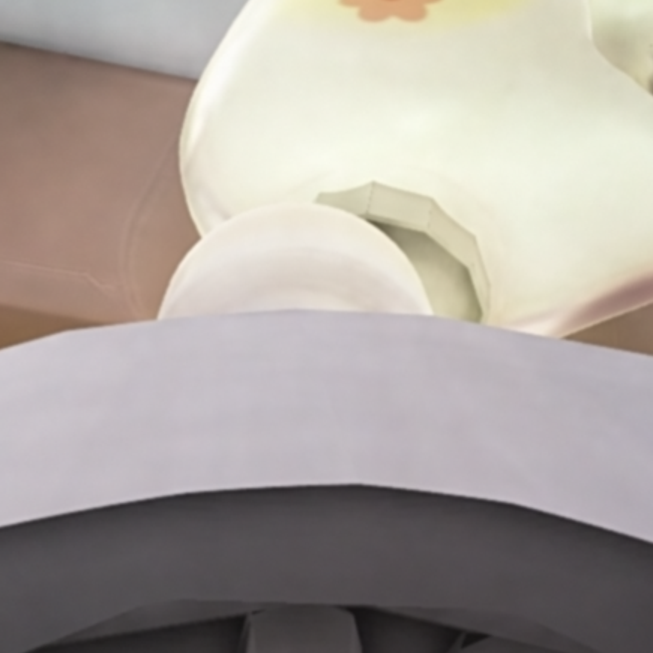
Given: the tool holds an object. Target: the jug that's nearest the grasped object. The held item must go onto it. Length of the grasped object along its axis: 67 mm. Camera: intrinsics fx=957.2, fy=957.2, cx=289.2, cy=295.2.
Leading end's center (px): (295, 333)
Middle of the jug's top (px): (373, 311)
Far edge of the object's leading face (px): (273, 453)
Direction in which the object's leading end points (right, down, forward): [0.01, -0.27, 0.96]
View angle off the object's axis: 18 degrees
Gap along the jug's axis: 14.5 mm
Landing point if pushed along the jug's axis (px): (306, 294)
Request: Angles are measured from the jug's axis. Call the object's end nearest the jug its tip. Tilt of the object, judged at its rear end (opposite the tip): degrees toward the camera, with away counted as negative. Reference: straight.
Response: 21°
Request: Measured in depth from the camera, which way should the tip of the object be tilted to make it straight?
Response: Toward the camera
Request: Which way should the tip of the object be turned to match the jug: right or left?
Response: Right
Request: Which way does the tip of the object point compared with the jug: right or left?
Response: Left
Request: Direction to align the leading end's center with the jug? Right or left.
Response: Right
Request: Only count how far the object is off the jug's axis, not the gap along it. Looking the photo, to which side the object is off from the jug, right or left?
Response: Left
